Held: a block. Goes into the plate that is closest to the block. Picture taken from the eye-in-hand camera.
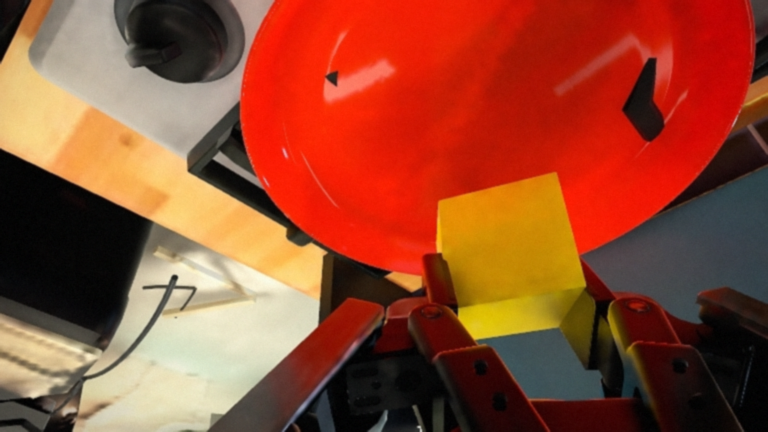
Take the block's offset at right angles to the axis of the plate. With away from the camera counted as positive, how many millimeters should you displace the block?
-1.5 mm
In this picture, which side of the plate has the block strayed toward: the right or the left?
It has strayed toward the left.
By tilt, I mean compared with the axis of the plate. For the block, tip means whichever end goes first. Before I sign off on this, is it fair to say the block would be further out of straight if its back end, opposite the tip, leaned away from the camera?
Yes
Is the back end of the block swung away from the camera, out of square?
Yes
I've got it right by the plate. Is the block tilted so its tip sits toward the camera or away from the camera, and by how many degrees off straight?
Tip toward the camera, 5.3°
